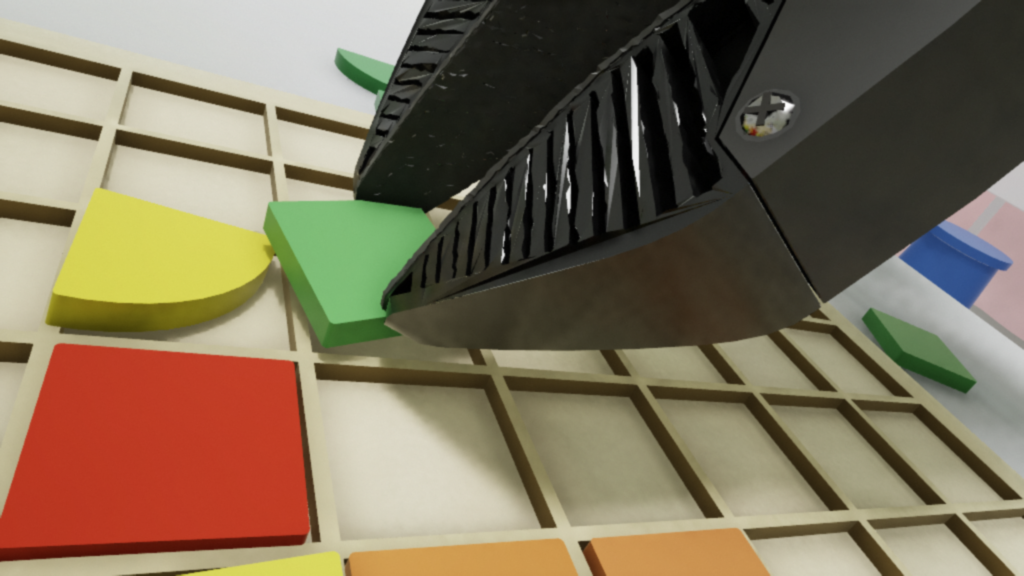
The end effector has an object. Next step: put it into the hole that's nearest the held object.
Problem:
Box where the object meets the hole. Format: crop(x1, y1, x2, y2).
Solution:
crop(150, 126, 600, 576)
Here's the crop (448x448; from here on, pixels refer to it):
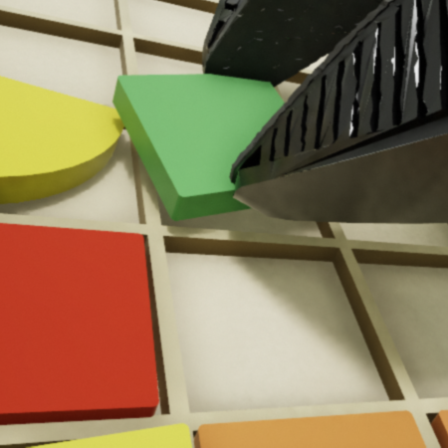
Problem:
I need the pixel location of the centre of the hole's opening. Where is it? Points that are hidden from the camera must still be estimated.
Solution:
[237, 175]
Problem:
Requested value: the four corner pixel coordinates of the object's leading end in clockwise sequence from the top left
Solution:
[111, 99], [255, 93], [325, 196], [172, 221]
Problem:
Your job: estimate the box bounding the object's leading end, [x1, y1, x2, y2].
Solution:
[111, 93, 325, 221]
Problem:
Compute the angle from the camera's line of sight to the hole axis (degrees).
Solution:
56 degrees
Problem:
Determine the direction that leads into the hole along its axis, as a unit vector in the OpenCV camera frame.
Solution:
[-0.38, 0.79, 0.48]
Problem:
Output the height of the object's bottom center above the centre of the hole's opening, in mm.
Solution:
4.8 mm
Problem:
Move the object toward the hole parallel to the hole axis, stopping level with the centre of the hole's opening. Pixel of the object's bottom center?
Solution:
[212, 172]
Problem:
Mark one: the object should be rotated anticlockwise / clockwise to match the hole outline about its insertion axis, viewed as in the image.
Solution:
clockwise
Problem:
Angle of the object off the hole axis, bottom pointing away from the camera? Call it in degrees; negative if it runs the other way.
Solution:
7
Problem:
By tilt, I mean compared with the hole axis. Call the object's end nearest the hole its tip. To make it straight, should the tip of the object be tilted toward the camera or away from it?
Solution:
The tip should be tilted 7° toward the camera.
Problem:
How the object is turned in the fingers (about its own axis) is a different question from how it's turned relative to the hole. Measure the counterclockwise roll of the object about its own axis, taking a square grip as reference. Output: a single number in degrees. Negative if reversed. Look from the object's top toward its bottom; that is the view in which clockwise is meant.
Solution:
15
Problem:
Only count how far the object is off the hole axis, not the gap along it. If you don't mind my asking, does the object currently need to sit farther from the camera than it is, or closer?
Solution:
farther
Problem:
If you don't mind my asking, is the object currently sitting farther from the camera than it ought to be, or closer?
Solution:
closer
